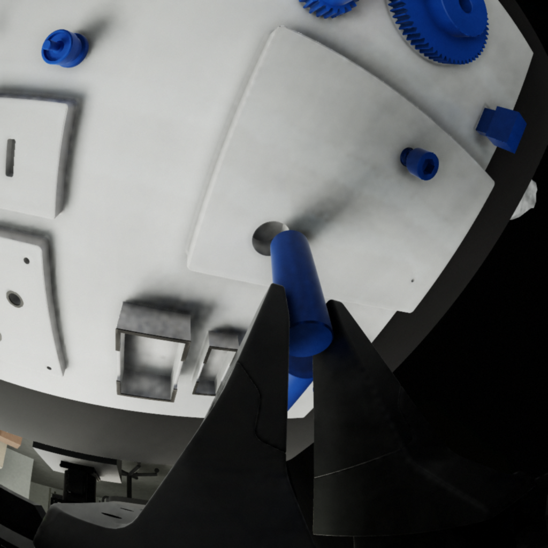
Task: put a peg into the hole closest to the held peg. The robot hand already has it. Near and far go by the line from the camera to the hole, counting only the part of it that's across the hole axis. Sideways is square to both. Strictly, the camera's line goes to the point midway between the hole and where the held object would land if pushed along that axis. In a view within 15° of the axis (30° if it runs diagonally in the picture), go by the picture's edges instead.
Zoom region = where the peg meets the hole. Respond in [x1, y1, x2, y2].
[200, 180, 380, 360]
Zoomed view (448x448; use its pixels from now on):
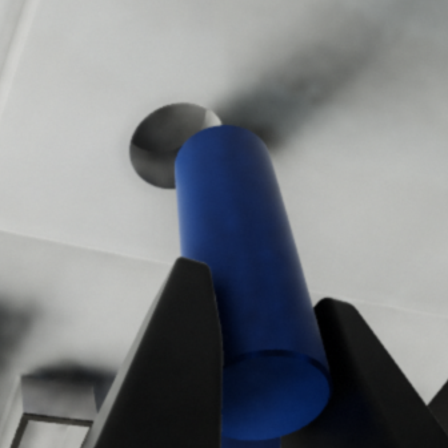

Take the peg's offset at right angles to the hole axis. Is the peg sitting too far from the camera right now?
Yes

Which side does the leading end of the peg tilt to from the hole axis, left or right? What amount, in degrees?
10° right

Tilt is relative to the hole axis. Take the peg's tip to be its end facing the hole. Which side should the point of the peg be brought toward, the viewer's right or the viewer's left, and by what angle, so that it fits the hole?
The viewer's left, 10°

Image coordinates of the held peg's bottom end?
(222, 166)

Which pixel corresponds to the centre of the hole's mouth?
(178, 147)

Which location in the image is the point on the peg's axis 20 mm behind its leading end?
(235, 239)

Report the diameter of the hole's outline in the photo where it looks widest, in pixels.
97

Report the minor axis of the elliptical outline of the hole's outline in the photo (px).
82

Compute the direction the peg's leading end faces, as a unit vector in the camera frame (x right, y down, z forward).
[-0.05, -0.61, 0.79]

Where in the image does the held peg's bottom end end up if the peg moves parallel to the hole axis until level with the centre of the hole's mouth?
(212, 147)

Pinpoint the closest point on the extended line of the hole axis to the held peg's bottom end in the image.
(187, 166)

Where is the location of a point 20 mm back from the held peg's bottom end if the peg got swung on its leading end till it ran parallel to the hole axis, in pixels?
(259, 235)
